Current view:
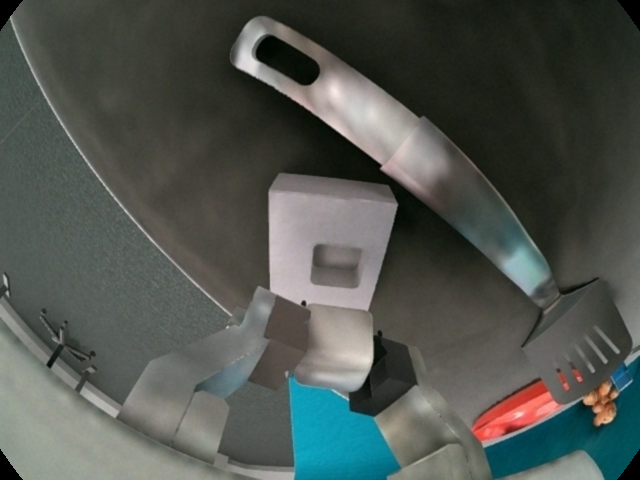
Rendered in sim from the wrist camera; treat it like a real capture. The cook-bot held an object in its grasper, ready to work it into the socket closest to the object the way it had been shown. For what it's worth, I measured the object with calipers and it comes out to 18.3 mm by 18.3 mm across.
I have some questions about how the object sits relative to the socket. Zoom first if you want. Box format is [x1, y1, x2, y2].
[210, 220, 420, 430]
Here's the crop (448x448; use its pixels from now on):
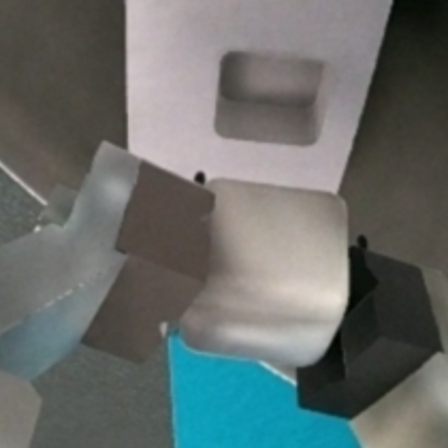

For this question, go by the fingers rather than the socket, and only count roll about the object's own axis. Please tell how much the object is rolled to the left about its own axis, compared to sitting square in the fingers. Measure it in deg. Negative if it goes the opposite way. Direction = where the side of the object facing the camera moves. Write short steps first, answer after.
Across its leading end, its midline runs from [202, 208] to [334, 225]
Square in the fingers, that would run from [208, 193] to [325, 238]
So it's rolled about 21° to the left
Answer: 21

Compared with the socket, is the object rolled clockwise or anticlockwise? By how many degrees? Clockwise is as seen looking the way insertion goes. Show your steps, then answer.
Across its leading end, its midline runs from [202, 208] to [334, 225]
Matched to the socket, that would run from [202, 207] to [333, 225]
So it's rolled about 1° anticlockwise
Answer: 1 degree anticlockwise

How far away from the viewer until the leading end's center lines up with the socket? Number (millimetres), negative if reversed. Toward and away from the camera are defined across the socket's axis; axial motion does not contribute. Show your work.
Leading end at [268, 217], socket at [272, 101]
Gap along the axis ≈ 25.4 mm
Pushed straight in, it lands at [270, 100]
Its miss has a component of 1.4 px toward the viewer
Scale that way ≈ 4.68 px/mm
Offset = 1.4 / 4.68 = 0.3 mm
Answer: 0.3

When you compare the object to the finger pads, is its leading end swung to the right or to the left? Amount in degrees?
0 degrees

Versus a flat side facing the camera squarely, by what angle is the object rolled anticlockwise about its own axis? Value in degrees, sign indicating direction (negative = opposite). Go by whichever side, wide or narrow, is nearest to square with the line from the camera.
-3

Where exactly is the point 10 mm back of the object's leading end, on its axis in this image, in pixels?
[261, 280]

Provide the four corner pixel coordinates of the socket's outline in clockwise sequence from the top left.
[220, 48], [338, 61], [317, 147], [212, 137]

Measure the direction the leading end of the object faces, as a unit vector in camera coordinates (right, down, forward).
[0.12, -0.55, 0.82]

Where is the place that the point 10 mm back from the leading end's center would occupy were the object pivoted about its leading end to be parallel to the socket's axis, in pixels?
[267, 279]
